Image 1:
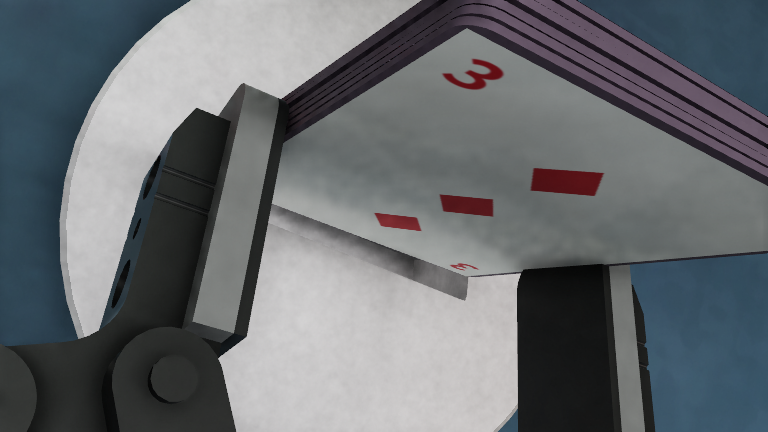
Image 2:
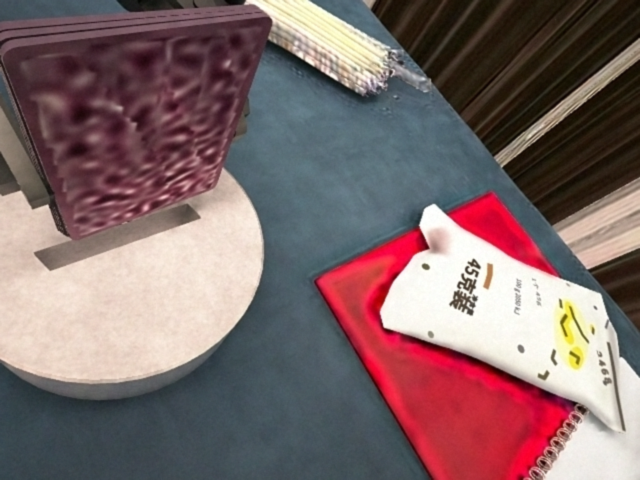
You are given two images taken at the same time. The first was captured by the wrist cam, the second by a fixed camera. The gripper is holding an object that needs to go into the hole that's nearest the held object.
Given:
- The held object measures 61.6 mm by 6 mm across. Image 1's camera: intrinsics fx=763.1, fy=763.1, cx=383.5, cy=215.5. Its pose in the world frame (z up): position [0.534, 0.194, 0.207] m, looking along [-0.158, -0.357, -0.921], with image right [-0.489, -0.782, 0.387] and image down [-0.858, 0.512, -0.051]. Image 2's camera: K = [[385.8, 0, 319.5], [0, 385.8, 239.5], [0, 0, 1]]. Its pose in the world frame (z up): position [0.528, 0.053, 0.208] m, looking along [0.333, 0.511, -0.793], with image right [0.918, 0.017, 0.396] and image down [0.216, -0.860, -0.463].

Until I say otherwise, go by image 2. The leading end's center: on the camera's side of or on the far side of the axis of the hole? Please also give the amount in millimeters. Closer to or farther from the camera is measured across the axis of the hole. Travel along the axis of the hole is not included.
Far side, 3.0 mm

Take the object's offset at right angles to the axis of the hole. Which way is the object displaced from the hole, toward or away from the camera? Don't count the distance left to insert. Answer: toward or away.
away

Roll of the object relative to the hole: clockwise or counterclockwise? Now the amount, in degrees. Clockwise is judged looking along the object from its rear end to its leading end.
Counterclockwise, 2°

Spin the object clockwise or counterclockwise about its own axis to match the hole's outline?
Clockwise

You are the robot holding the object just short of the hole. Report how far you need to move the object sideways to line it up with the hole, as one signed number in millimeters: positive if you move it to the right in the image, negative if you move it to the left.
-6.2 mm

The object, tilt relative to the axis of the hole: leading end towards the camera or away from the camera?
Away

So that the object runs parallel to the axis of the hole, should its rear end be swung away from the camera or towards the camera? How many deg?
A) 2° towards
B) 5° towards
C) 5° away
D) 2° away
C

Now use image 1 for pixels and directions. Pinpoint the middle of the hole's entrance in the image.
[352, 233]

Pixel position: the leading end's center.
[349, 218]

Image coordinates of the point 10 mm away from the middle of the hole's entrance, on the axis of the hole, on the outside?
[368, 231]

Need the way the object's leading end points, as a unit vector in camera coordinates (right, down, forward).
[-0.45, 0.11, 0.89]

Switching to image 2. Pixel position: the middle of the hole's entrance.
[126, 233]

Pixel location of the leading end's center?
[143, 209]

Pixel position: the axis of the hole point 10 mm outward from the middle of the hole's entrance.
[126, 221]

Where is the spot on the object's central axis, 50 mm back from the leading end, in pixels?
[148, 135]

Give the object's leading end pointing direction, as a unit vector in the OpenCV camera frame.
[-0.41, 0.38, 0.83]

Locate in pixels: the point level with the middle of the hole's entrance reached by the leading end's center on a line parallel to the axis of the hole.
[142, 228]

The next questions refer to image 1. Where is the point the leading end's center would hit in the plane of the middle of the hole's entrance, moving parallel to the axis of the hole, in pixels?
[325, 222]
